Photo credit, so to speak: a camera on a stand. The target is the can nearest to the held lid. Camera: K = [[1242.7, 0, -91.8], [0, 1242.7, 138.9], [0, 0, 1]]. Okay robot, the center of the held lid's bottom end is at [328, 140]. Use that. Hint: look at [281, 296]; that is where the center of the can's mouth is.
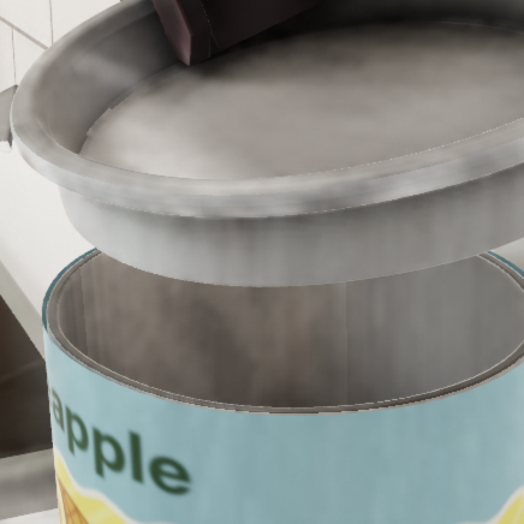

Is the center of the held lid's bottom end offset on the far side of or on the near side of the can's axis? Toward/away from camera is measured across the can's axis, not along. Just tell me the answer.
Near side
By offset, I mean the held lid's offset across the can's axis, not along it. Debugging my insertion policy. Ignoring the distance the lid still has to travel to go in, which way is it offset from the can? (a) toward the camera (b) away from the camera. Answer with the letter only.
a
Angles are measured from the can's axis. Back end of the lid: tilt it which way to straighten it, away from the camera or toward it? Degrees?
Away from the camera, 9.1°
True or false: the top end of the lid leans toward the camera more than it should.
True
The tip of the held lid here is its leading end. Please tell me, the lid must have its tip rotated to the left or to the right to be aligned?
To the left.
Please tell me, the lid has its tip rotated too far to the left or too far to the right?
Too far to the right.
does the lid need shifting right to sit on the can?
no
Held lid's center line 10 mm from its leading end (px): [313, 57]
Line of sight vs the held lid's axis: 63.3°
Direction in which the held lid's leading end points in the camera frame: [0.28, 0.88, 0.38]
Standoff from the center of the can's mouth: 29 mm
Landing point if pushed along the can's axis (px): [331, 381]
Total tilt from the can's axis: 11.8°
